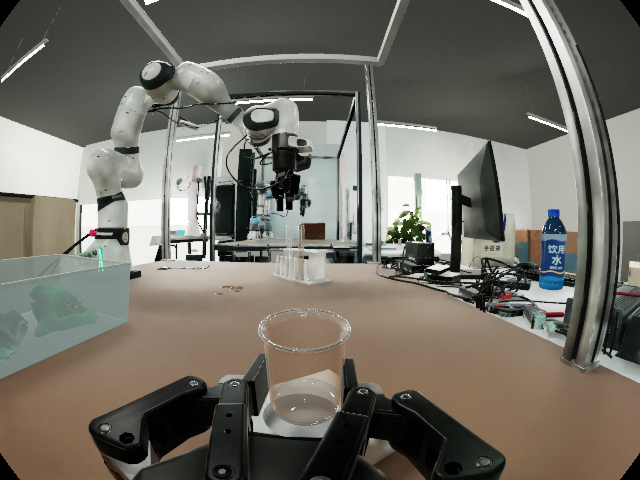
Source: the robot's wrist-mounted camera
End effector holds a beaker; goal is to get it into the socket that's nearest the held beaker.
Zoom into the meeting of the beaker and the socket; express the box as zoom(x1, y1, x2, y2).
zoom(200, 270, 390, 460)
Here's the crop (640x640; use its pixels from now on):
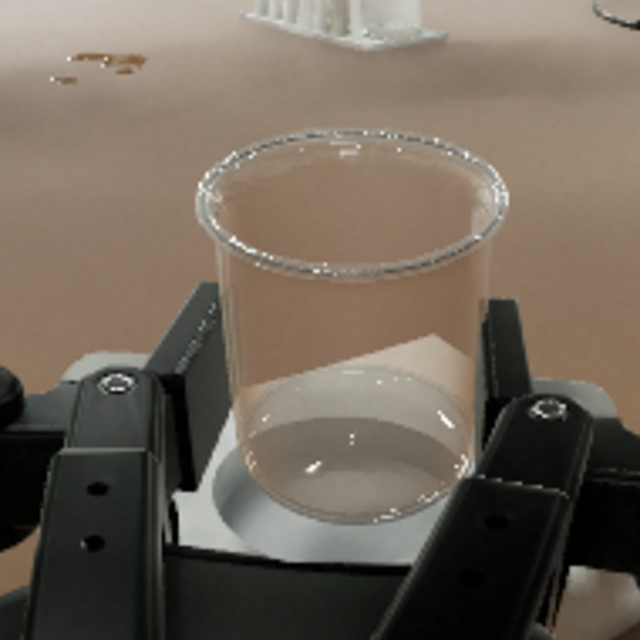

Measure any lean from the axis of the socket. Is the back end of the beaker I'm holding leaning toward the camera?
Yes.

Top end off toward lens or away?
toward

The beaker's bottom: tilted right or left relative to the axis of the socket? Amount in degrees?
1° right

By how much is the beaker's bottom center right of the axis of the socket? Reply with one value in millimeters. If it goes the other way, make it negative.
+3.2

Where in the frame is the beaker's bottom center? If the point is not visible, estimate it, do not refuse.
(357, 451)

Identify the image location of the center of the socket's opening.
(341, 484)

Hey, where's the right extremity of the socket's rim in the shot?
(469, 480)

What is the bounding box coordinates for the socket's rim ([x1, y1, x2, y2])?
[212, 416, 470, 568]

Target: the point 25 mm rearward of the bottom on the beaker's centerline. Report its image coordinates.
(354, 353)

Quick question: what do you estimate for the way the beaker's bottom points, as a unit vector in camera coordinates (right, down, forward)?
[-0.01, 0.99, 0.16]

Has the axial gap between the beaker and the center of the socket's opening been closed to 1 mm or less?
No

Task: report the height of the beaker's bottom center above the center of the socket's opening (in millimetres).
8.2
